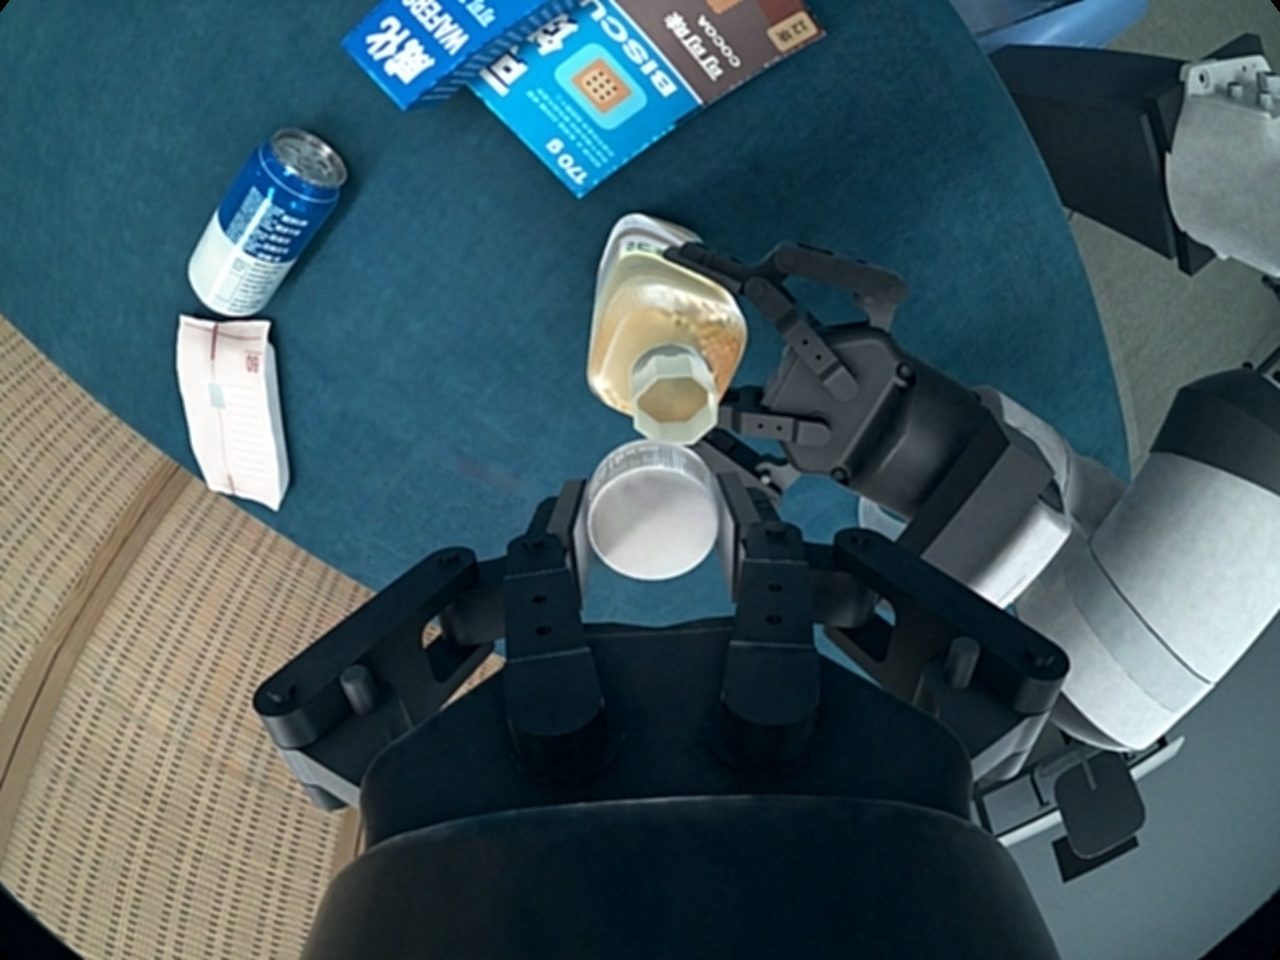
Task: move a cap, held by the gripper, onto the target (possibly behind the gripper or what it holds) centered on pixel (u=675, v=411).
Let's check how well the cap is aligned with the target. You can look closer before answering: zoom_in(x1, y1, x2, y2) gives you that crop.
zoom_in(530, 280, 820, 570)
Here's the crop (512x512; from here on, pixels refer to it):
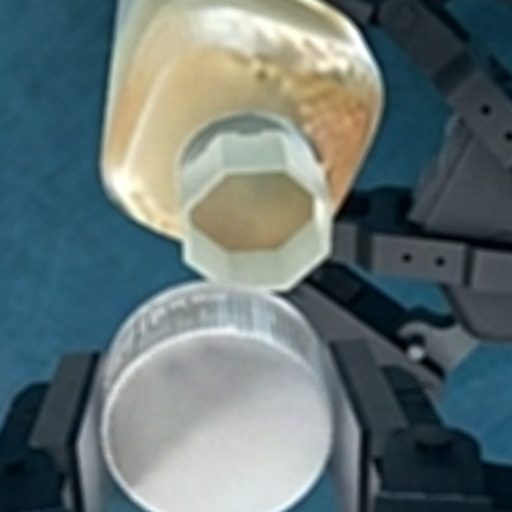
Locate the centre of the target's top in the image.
[256, 231]
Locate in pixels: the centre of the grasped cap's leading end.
[216, 383]
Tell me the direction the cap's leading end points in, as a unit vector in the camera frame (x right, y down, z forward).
[0.00, -0.43, 0.90]
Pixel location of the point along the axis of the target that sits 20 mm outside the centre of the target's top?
[264, 292]
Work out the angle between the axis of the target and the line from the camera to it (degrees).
33°
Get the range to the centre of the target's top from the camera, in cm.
18.8 cm
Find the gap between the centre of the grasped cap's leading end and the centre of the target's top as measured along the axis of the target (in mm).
38 mm
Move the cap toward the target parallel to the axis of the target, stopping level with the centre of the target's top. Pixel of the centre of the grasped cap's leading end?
[207, 255]
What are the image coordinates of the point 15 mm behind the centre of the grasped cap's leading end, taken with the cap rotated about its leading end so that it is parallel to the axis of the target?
[220, 447]
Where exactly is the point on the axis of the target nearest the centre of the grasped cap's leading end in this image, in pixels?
[274, 356]
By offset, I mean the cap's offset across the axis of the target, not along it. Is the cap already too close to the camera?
No
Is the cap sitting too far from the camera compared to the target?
Yes
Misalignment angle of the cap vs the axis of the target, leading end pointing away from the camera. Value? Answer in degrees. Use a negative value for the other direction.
14
